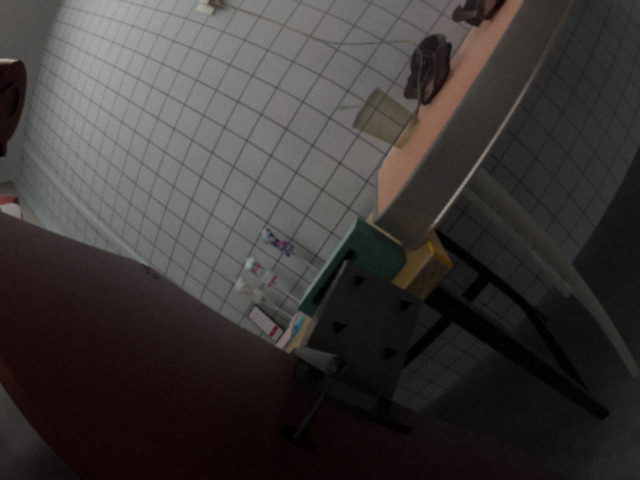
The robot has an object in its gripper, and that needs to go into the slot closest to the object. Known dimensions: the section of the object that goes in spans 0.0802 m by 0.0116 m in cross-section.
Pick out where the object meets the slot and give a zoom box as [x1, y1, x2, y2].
[280, 210, 410, 340]
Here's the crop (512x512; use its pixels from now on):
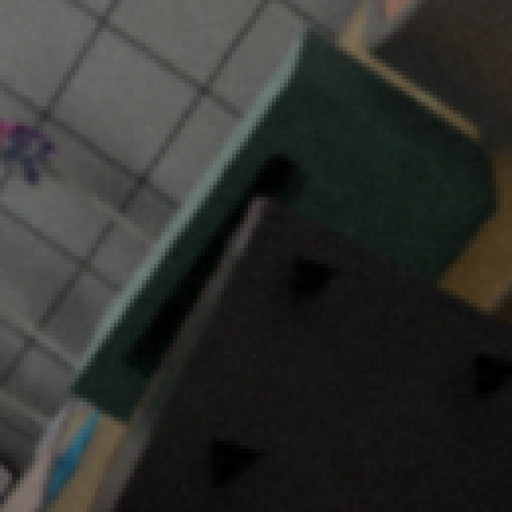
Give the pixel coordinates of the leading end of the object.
[206, 329]
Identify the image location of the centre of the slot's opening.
[212, 274]
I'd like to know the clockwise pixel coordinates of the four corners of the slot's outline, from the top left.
[274, 150], [314, 176], [157, 384], [120, 361]
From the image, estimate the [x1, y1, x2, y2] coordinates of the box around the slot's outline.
[120, 150, 314, 384]
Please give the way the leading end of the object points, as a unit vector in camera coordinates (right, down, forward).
[0.15, -0.14, 0.98]
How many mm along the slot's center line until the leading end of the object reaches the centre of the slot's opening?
29.7 mm
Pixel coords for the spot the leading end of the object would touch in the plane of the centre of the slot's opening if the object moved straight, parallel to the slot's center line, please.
[223, 276]
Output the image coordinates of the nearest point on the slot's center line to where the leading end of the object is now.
[194, 327]
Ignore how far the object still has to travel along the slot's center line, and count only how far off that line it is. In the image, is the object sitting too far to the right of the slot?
Yes
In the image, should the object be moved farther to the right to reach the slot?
No
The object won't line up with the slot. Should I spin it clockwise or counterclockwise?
Spin it 6.1° clockwise.
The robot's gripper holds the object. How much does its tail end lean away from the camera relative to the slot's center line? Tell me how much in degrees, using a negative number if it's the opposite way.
-11.5
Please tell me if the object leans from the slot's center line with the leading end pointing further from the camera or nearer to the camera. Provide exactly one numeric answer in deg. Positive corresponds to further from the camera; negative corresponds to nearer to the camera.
11.5
